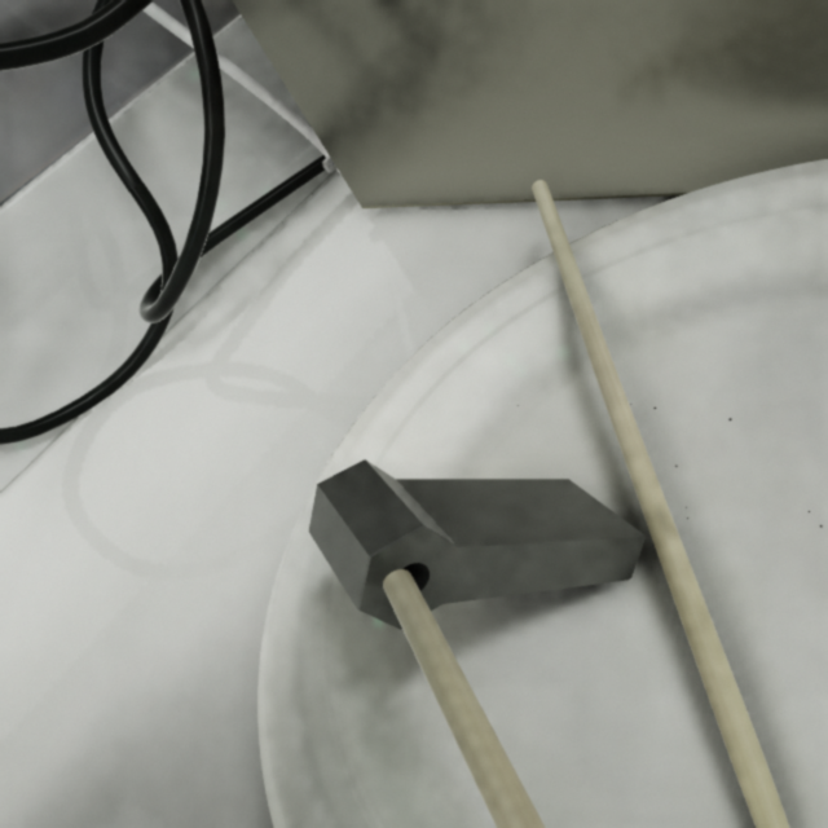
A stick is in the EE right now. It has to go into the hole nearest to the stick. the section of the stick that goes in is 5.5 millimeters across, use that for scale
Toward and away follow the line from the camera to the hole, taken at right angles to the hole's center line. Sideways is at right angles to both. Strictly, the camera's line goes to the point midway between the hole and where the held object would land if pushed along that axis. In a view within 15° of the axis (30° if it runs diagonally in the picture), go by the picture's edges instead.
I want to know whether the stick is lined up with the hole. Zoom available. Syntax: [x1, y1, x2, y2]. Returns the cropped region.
[320, 490, 510, 680]
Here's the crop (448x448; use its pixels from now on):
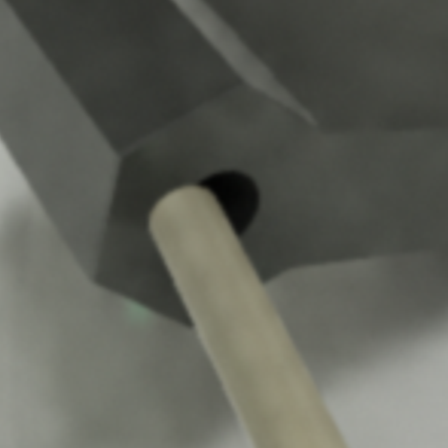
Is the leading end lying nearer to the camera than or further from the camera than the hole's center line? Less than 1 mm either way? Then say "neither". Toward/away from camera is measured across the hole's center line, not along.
Nearer
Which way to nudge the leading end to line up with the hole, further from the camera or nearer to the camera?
Further
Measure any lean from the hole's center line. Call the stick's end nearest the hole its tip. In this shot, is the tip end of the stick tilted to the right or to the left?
It's tilted to the right.
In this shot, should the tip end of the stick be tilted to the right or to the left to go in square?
It should be tilted to the left.
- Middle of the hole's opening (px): (218,211)
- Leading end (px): (181,210)
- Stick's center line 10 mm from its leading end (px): (226,301)
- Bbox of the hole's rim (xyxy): [175, 170, 259, 250]
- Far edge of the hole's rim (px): (237,237)
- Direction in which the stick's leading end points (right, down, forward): [-0.34, -0.46, 0.82]
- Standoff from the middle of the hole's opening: 2.4 mm
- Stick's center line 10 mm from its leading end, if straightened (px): (240,289)
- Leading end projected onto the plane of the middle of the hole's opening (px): (168,193)
